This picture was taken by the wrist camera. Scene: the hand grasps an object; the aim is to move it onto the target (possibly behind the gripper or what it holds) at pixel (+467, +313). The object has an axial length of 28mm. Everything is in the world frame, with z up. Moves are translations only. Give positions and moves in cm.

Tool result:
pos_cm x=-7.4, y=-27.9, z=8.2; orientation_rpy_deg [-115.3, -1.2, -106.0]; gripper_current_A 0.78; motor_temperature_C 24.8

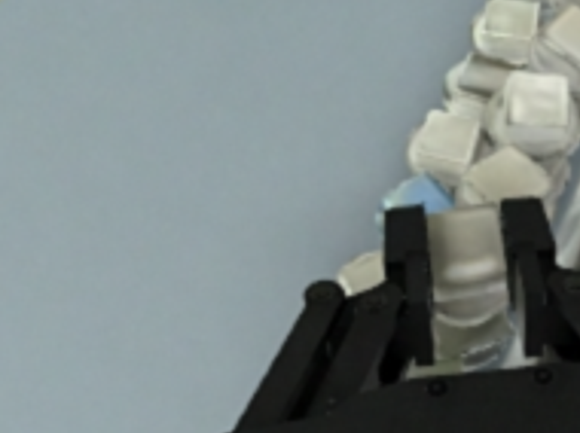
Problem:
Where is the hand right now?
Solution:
x=-7.4, y=-27.9, z=8.2
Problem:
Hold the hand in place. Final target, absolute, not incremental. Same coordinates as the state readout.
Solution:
x=-7.4, y=-27.9, z=8.2
